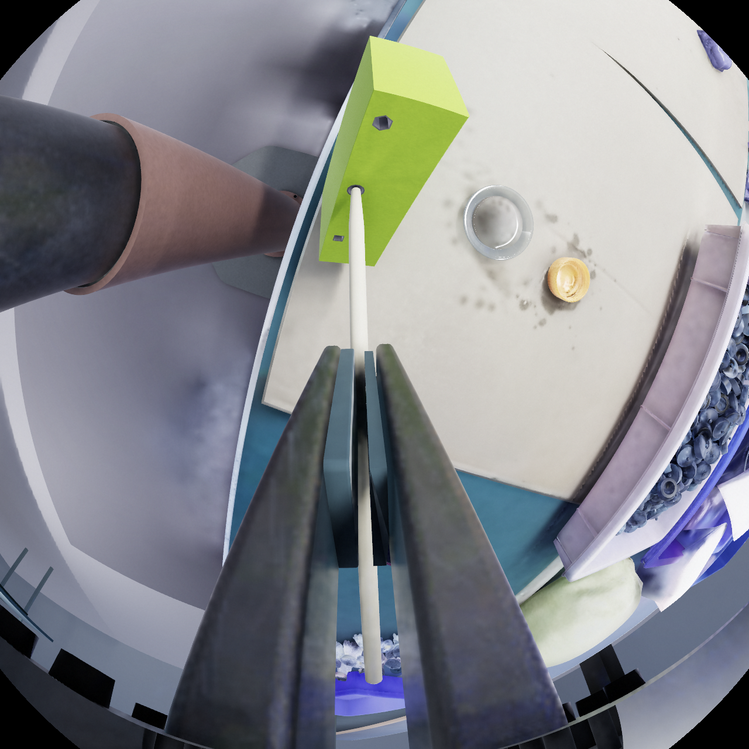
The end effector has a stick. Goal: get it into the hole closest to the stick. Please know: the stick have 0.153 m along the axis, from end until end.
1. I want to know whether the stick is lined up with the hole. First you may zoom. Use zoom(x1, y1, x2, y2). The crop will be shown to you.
zoom(290, 150, 400, 260)
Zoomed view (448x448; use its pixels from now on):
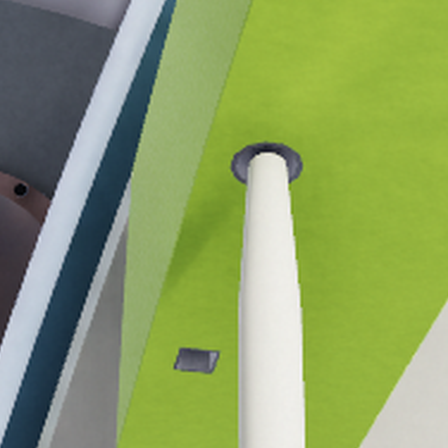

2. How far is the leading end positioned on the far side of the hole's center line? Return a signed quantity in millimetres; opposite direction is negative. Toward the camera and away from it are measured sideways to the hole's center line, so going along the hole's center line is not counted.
-4

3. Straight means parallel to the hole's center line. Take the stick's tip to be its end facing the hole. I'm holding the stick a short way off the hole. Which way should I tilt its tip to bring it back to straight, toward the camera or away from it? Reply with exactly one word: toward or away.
toward

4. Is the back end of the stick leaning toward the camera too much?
Yes
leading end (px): (267, 163)
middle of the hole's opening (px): (266, 166)
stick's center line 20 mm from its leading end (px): (269, 324)

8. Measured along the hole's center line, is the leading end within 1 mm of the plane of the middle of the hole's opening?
no
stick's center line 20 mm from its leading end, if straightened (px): (268, 339)
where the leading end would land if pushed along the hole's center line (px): (267, 136)
